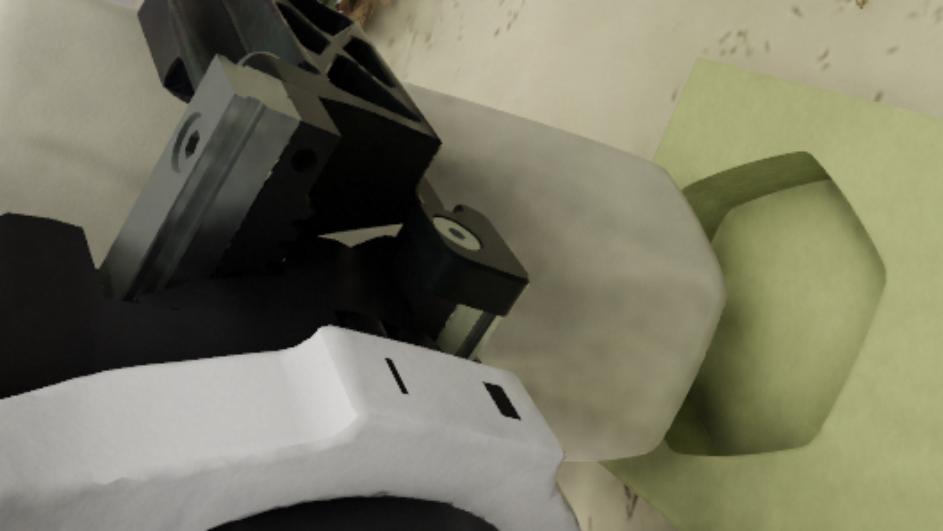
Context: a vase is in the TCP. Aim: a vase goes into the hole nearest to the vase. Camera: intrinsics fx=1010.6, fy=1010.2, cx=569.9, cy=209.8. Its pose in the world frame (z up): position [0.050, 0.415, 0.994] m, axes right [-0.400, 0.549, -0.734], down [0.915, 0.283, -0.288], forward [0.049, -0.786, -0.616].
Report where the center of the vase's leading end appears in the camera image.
(600, 313)
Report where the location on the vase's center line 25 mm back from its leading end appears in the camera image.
(524, 289)
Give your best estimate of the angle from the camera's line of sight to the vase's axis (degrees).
44.3
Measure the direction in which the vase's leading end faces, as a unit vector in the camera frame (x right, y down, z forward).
[0.69, 0.28, 0.67]
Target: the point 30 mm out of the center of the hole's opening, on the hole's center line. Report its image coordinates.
(650, 270)
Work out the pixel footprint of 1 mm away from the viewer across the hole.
3.3
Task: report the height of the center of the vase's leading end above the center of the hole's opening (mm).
19.8
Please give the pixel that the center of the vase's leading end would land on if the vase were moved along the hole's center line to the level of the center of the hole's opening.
(657, 331)
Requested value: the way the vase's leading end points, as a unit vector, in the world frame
[0.02, -0.07, -1.00]
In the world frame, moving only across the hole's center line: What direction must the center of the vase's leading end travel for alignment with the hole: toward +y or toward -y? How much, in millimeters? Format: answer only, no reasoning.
20.2 mm +y
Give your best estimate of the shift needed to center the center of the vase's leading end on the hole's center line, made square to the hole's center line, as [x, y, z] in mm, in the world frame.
[-15.8, 20.2, 0.0]
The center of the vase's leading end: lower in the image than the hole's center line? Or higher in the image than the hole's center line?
Lower
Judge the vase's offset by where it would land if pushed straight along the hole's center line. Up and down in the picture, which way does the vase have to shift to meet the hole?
Up
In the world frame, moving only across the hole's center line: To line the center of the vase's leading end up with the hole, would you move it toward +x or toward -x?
-x
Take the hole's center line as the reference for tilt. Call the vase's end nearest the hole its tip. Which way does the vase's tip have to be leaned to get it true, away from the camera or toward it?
Toward
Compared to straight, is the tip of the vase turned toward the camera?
No
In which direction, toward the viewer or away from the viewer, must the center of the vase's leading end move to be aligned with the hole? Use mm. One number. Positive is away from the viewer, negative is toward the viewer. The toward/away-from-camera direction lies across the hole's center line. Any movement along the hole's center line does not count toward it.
-22.2
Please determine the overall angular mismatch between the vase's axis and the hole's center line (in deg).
4.2
